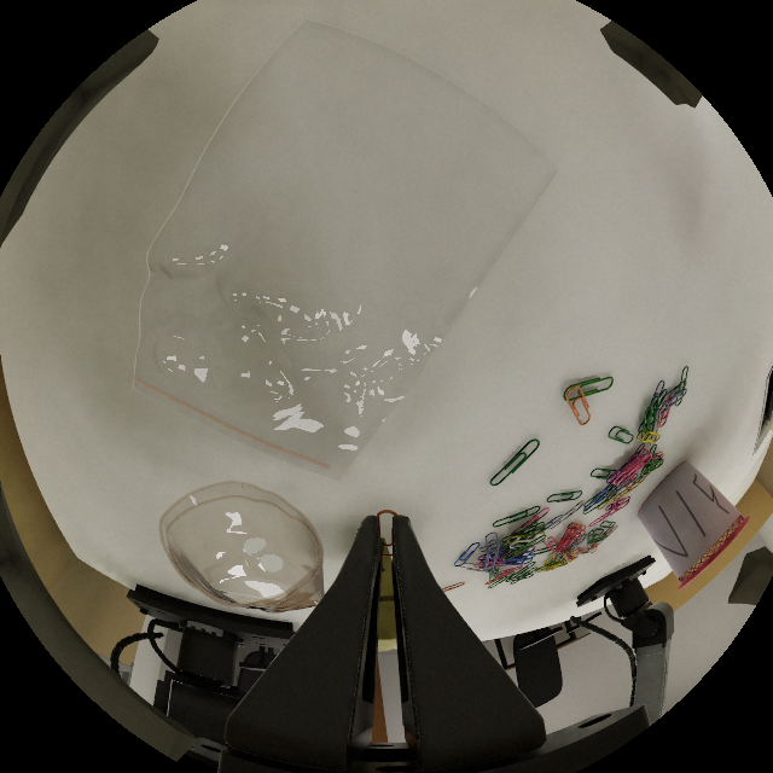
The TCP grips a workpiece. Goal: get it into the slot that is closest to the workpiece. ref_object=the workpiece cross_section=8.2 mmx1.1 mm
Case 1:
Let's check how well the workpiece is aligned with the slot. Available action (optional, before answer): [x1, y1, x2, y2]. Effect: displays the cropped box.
[320, 510, 450, 640]
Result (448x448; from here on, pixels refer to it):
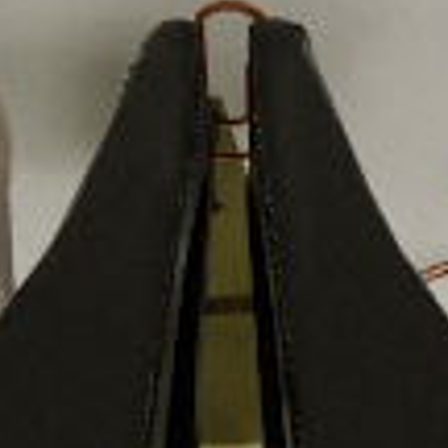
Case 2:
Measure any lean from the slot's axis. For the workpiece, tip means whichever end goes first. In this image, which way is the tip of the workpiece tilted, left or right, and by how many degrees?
Right, 7 degrees
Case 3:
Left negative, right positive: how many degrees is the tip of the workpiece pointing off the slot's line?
7°
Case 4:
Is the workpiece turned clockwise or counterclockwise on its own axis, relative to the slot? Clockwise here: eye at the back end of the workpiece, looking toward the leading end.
Clockwise
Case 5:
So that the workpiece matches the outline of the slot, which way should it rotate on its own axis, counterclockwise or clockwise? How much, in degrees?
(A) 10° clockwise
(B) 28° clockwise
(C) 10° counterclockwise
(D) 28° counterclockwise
C
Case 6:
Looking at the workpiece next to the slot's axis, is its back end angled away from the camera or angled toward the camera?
Toward
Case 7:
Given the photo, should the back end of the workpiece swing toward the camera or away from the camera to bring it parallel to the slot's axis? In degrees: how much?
Away, 2°
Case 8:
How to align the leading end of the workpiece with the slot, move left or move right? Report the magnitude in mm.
Right, 3.5 mm
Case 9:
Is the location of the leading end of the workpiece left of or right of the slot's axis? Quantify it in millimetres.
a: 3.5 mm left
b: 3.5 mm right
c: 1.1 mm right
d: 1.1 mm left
a
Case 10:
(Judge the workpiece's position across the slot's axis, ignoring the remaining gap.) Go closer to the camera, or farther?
Closer.
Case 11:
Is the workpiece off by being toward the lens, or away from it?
Away from the lens, 5.3 mm.
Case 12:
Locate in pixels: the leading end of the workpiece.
(229, 159)
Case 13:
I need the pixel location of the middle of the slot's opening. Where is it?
(218, 305)
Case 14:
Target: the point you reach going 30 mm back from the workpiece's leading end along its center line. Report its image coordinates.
(225, 10)
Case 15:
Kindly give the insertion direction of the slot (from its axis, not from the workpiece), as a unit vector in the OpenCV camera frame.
[-0.11, 0.87, 0.47]
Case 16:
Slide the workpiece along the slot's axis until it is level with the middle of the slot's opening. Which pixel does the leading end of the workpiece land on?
(202, 267)
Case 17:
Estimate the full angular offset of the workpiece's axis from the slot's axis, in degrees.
7°
